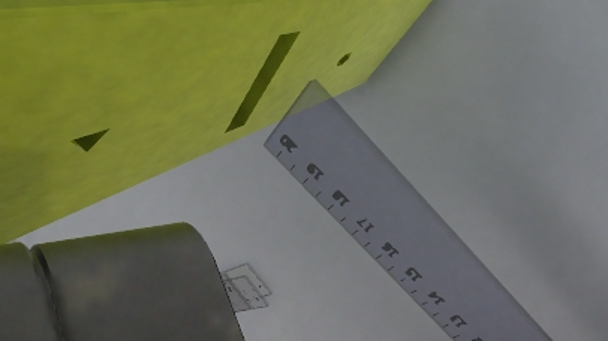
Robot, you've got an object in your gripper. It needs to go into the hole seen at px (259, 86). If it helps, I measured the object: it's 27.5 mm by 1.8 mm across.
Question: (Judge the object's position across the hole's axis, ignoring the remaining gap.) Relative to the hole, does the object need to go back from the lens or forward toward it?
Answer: Forward toward the lens, 12.3 mm.
